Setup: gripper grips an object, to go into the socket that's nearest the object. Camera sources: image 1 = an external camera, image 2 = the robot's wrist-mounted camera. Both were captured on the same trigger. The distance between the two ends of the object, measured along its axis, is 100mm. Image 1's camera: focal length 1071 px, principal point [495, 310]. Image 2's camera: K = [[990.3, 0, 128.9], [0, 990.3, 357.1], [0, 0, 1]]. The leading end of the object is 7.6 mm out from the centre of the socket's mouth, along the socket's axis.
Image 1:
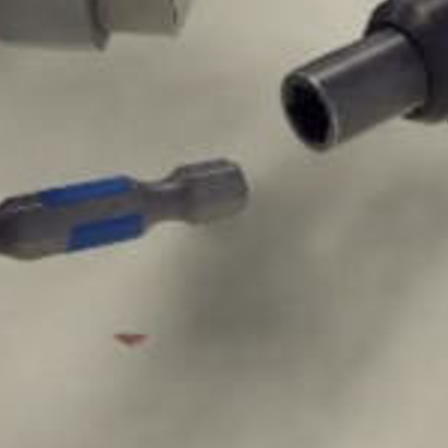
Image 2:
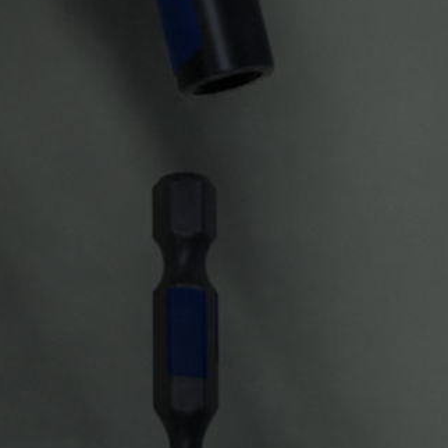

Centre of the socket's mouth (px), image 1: [307, 113]
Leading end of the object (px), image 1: [240, 185]
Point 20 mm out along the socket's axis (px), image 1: [163, 183]
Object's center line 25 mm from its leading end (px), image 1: [20, 229]
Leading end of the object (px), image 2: [184, 178]
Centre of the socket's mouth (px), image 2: [227, 83]
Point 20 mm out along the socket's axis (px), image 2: [272, 272]
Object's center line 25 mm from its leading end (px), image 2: [185, 403]
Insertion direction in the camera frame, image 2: [-0.24, -0.97, -0.06]
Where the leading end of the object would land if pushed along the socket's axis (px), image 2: [167, 111]
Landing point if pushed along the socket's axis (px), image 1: [289, 160]
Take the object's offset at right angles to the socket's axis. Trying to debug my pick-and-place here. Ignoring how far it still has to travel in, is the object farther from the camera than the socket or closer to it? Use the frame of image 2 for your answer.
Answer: Farther
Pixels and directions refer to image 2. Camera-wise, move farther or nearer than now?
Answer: Nearer
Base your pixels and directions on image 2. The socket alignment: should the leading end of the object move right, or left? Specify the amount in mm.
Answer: Right, 6.8 mm
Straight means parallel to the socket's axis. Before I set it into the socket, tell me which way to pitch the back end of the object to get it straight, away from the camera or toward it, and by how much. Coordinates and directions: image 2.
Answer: Away from the camera by 11.6°
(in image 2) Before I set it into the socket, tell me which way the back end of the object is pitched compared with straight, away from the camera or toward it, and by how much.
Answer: Toward the camera by 11.6°
